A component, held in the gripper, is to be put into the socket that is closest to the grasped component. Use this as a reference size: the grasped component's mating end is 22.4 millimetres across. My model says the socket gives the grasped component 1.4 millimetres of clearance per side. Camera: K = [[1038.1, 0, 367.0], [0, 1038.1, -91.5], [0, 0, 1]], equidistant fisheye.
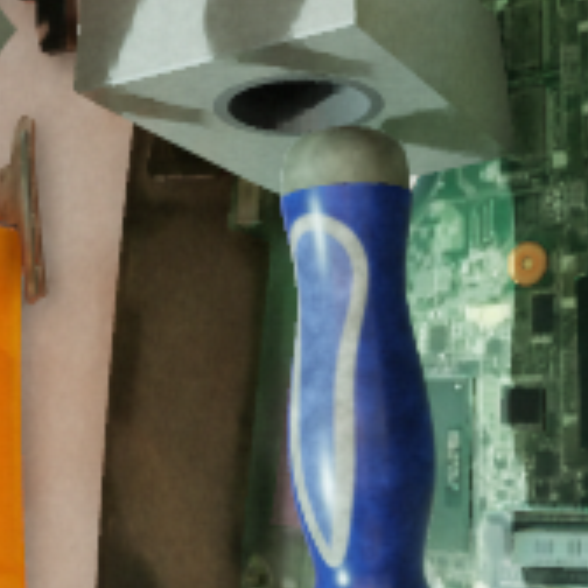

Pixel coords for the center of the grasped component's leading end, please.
[343, 131]
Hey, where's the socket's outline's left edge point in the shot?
[227, 109]
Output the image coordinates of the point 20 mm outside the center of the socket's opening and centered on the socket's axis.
[301, 215]
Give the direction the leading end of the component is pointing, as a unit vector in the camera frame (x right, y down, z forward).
[-0.06, -0.88, 0.47]
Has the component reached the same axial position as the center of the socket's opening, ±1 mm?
no
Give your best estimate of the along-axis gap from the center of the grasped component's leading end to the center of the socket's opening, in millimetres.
4.2 mm
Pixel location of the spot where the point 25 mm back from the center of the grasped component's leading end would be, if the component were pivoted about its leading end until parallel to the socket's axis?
[349, 268]
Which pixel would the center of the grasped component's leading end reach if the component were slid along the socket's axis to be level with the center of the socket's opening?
[341, 109]
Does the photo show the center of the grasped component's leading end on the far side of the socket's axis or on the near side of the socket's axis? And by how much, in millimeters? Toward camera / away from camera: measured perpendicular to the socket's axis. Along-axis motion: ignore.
far side, 1.6 mm
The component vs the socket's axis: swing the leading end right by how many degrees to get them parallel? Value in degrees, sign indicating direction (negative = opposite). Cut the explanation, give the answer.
+1
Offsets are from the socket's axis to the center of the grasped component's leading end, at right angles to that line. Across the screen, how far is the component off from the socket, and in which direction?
7.7 mm to the right
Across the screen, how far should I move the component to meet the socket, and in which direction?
7.7 mm to the left
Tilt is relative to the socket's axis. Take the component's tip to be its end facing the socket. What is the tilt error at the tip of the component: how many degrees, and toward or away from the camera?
4° toward the camera
